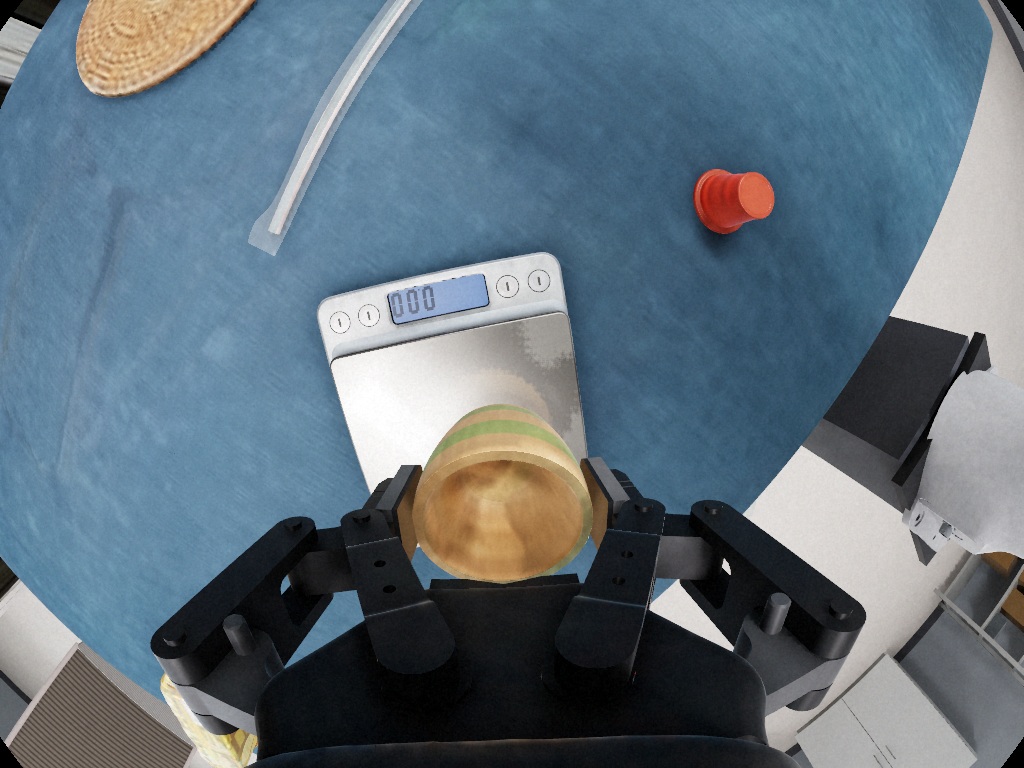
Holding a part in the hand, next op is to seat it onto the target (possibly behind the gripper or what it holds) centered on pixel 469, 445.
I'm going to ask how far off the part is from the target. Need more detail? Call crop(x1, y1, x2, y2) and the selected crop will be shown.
crop(200, 180, 770, 750)
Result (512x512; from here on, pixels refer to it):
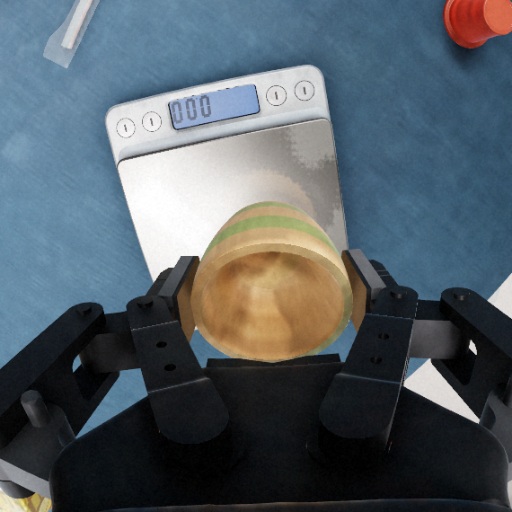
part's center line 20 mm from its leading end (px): (271, 272)
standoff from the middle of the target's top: 6.3 mm
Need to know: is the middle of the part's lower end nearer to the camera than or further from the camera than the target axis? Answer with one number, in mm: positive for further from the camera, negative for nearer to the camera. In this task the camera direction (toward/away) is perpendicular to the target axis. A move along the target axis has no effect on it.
2.9
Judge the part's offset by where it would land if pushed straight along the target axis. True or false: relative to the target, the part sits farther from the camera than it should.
True
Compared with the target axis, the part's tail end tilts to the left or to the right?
left
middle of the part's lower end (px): (270, 247)
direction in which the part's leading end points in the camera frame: [-0.04, -0.37, 0.93]
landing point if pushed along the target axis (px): (269, 241)
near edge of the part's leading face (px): (266, 200)
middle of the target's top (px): (242, 238)
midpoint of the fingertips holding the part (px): (271, 277)
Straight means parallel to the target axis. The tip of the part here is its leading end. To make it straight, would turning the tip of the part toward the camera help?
No
